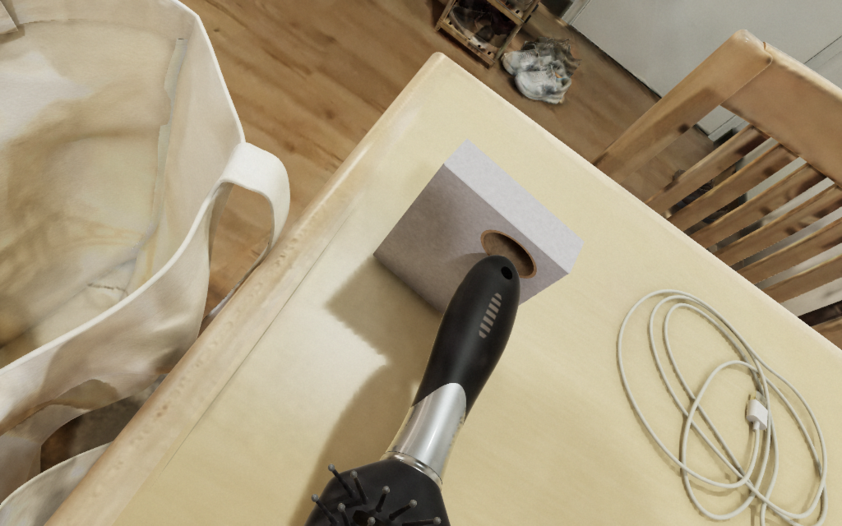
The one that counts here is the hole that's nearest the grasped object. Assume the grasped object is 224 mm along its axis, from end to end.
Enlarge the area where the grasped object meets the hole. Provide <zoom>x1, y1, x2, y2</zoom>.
<zoom>380, 210, 610, 440</zoom>
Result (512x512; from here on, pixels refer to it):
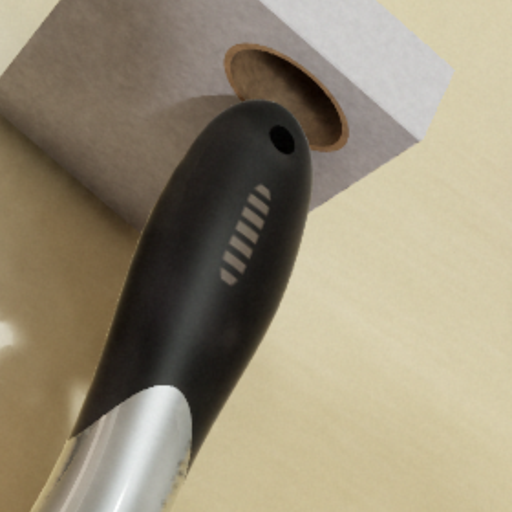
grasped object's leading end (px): (279, 111)
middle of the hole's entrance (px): (285, 98)
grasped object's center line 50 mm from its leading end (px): (205, 288)
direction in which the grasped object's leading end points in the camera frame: [0.39, -0.65, 0.65]
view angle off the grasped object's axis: 44.5°
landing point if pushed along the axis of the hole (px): (286, 100)
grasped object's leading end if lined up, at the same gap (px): (279, 109)
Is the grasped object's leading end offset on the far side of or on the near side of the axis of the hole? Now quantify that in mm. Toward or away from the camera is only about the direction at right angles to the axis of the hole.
far side, 0.4 mm
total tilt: 6.1°
